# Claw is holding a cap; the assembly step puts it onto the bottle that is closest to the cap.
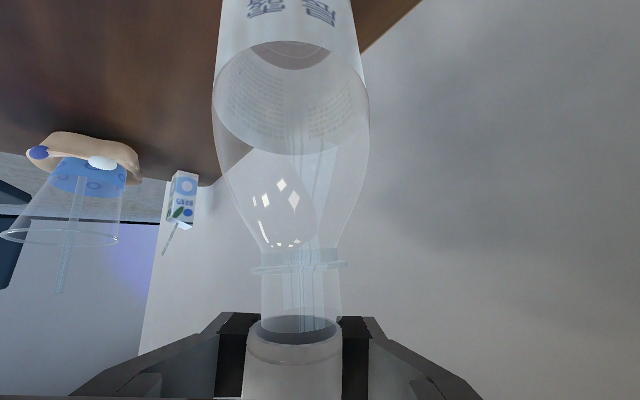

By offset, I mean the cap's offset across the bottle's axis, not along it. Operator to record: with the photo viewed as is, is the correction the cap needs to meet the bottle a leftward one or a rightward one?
Rightward
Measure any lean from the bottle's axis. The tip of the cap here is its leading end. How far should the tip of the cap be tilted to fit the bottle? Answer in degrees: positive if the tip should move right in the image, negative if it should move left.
-6°
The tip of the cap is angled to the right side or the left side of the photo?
It is angled to the right side.
